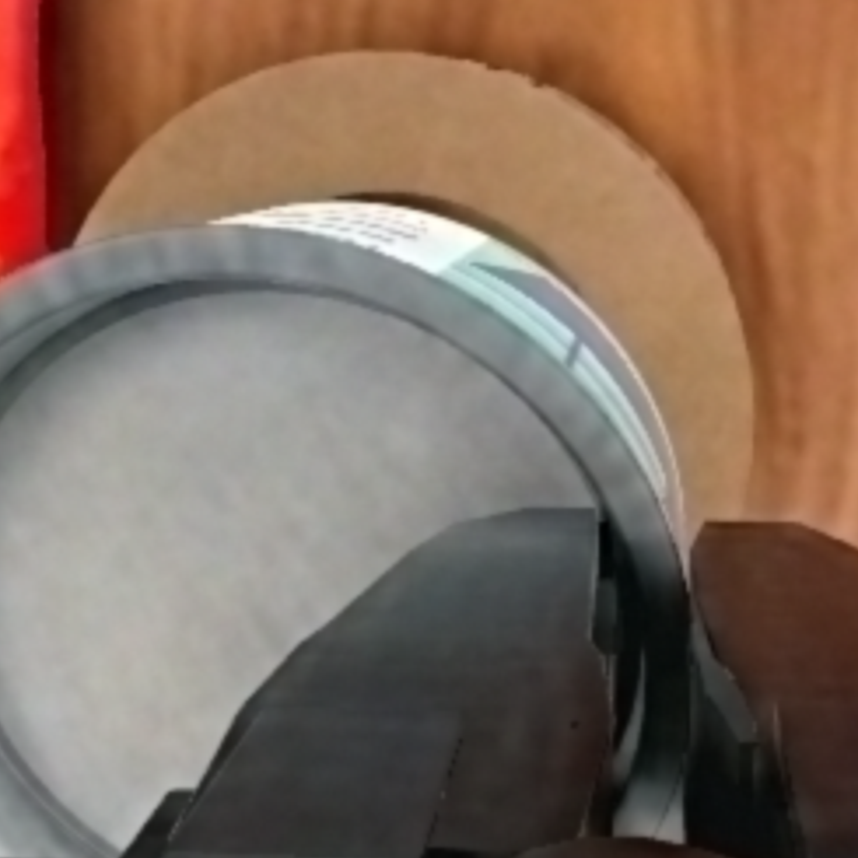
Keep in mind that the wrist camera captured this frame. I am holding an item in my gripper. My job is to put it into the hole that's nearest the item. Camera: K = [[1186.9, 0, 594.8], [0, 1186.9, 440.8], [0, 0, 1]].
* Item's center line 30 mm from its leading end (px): (259, 662)
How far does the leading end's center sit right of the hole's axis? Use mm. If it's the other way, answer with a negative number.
10
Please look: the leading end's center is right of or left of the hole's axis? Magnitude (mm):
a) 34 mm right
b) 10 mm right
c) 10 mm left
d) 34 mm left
b
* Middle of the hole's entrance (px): (394, 426)
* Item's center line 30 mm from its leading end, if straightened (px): (259, 663)
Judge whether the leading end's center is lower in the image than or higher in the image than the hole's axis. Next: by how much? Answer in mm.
Higher, 5 mm
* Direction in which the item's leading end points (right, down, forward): [0.07, -0.28, 0.96]
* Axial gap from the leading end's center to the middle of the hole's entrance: 57 mm
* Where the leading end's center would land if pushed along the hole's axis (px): (459, 393)
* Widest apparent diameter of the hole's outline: 468 px
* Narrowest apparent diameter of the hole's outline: 435 px
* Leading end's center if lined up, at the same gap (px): (267, 573)
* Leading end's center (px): (360, 527)
